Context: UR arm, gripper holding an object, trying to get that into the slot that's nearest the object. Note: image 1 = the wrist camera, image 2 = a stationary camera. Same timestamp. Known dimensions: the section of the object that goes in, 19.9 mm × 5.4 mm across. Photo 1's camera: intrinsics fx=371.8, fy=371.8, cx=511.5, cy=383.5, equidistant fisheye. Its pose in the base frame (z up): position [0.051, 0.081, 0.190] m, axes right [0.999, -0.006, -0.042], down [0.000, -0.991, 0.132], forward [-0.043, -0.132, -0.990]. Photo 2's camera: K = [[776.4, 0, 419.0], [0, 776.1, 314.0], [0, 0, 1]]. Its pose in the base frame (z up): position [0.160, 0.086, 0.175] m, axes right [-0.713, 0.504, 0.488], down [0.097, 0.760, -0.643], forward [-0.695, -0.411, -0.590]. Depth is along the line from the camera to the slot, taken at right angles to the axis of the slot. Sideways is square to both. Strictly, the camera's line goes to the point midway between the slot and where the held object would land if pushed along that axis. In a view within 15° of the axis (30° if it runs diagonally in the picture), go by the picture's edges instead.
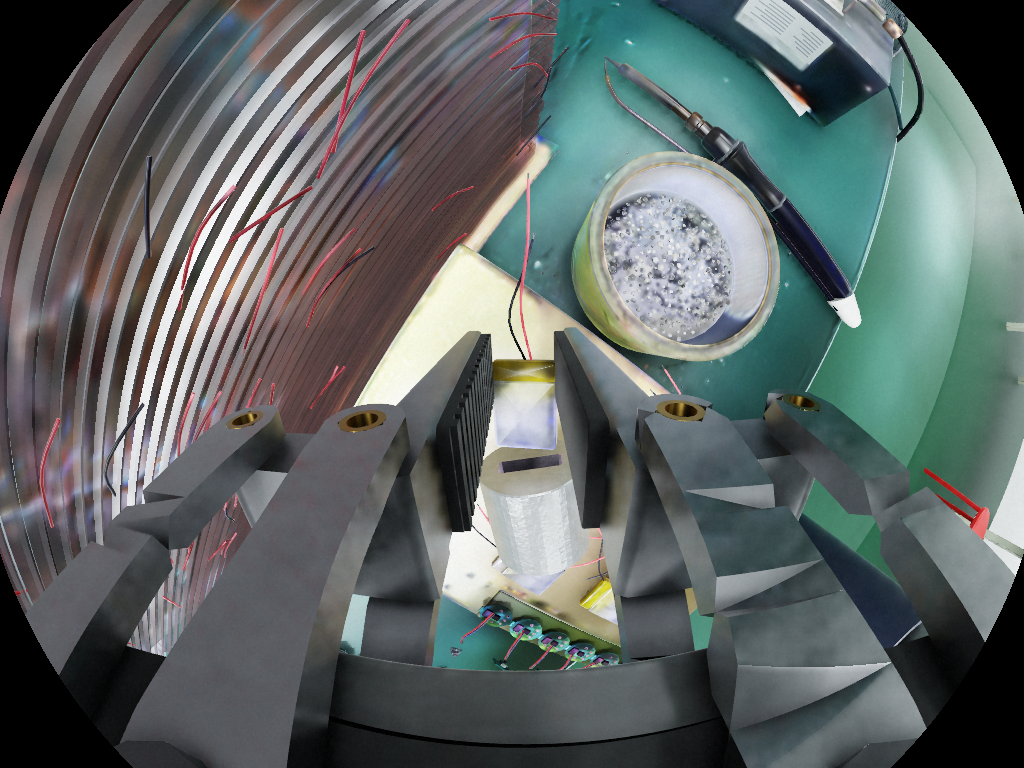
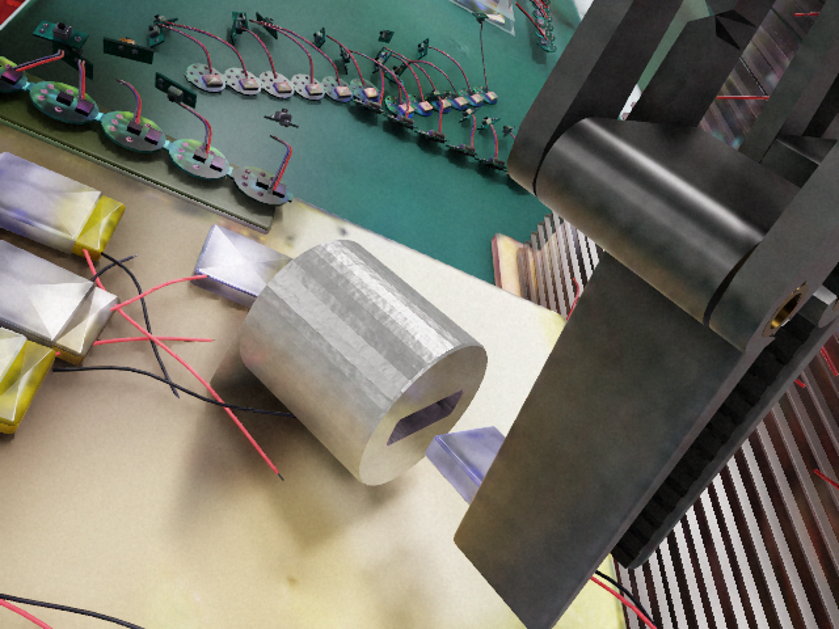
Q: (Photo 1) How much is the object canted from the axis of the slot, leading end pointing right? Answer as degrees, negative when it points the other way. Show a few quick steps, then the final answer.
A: Leading end at (526, 445)
50 mm back along its center line: (521, 290)
If it were straight, that would be at (500, 292)
The difference has a component of 21.4 px right
At about 3.48 px/mm, that's 21.4 / 3.48 = 6.1 mm
Its rear end leans asin(6.1 / 50) = 7° that way, so its leading end points left
=> -7
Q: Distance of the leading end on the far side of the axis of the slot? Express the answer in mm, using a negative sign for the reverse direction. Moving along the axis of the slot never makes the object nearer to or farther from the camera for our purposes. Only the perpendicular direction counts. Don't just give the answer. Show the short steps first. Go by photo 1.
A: Photo 1: leading end at (526, 445), slot at (530, 463)
Photo 2: leading end at (458, 437), slot at (426, 416)
Let g be the gap along the axis, d the offset away from photo 1's camera, and s the offset to the right in photo 1
s ≈ -0.2 mm
In photo 1 it looks 6.2 mm out along the axis: 0.85 g + 0.53 d = 6.2
In photo 2 it looks -1.2 mm across the axis (down is positive): 0.73 d + 0.69 s = -1.2
Solving: g = 8.2 mm, d = -1.5 mm
=> -1.5
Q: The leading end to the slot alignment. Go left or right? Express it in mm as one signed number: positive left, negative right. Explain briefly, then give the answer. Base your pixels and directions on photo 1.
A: Leading end at (526, 445), slot at (530, 463)
Gap along the axis ≈ 8.2 mm
Pushed straight in, it lands at (529, 466)
Its miss has a component of 0.5 px left
Scale that way ≈ 2.93 px/mm
Offset = 0.5 / 2.93 = 0.2 mm
=> -0.2
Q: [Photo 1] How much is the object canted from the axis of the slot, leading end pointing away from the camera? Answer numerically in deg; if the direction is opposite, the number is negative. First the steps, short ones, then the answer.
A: If it were straight, the object would be seen about 61° from end-on
It's seen about 60° from end-on
Its rear end leans 61 - 60 = 1° toward the camera, so its leading end points away from the camera
=> 1
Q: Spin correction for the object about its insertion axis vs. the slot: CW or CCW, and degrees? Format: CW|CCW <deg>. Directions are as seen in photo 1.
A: CCW 11
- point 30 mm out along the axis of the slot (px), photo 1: (516, 382)
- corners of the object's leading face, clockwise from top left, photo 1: (498, 439), (557, 442), (555, 451), (495, 447)
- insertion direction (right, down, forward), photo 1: [0.16, 0.93, 0.33]
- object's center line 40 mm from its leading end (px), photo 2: (609, 597)
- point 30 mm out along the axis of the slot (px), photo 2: (539, 519)
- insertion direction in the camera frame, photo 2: [-0.70, -0.58, 0.42]
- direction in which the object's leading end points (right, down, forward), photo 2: [-0.61, -0.60, 0.51]
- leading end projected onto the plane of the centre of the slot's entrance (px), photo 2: (429, 411)
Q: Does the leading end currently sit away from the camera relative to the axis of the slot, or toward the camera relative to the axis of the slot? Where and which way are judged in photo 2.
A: toward
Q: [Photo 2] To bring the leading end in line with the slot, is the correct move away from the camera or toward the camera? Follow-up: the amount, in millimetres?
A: away, 0.9 mm
